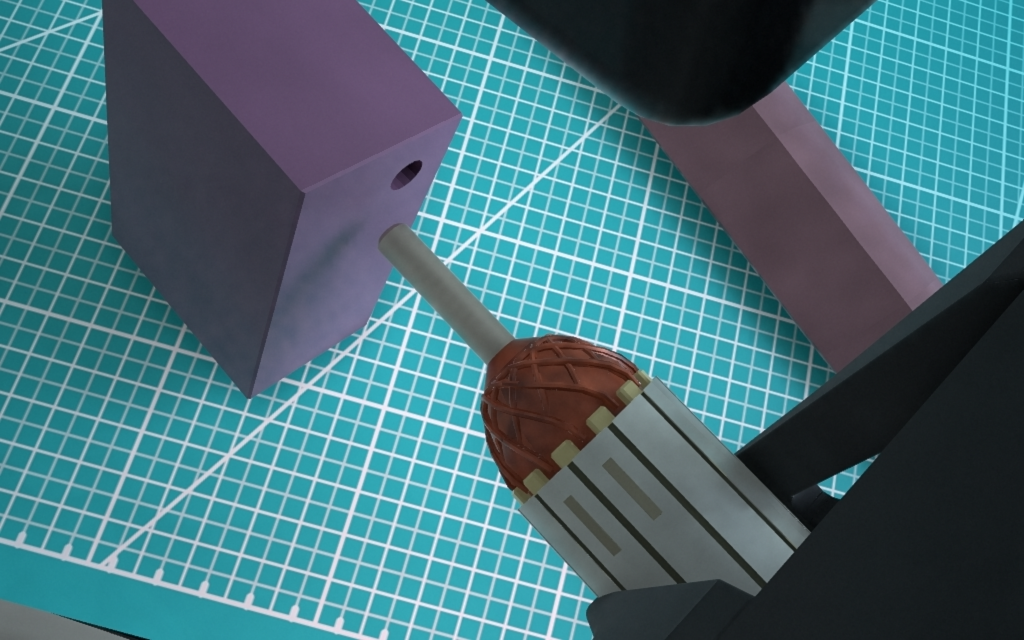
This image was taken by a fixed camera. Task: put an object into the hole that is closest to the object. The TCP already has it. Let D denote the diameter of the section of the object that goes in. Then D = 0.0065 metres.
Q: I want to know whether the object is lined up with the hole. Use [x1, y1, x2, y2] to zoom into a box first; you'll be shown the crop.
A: [290, 90, 610, 410]
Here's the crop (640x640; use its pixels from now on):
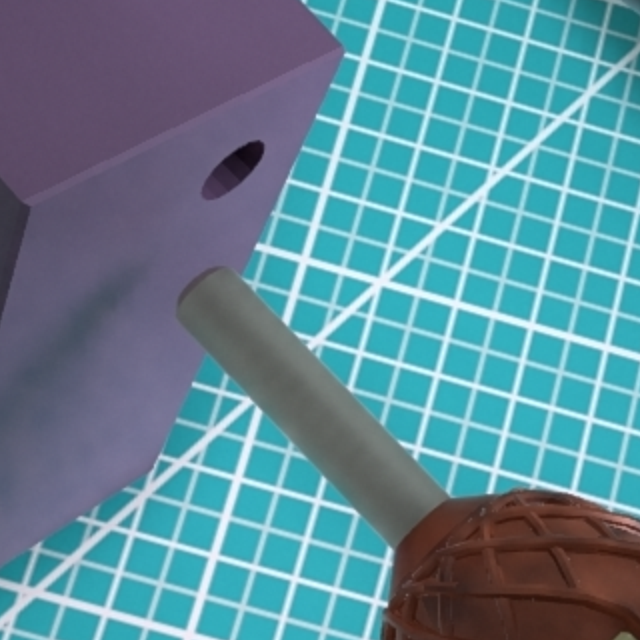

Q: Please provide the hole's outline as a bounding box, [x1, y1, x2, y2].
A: [200, 140, 265, 200]

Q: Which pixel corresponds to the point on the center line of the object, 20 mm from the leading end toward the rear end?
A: [354, 452]

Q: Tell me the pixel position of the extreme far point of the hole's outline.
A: [241, 182]

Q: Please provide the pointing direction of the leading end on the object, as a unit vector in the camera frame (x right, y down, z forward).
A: [-0.68, -0.71, 0.15]

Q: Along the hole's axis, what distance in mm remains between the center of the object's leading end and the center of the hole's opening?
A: 5.8 mm

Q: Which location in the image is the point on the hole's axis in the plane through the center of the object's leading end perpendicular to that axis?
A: [276, 218]

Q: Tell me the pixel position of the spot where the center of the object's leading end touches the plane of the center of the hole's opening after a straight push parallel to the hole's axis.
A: [155, 239]

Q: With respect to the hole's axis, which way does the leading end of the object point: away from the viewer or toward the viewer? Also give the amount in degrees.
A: 0 degrees

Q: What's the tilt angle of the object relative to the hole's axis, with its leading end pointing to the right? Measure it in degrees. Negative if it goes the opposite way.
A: -2

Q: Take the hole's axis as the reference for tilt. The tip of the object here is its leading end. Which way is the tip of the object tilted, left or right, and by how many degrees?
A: Left, 2 degrees

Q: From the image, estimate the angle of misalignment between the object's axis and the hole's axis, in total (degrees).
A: 2
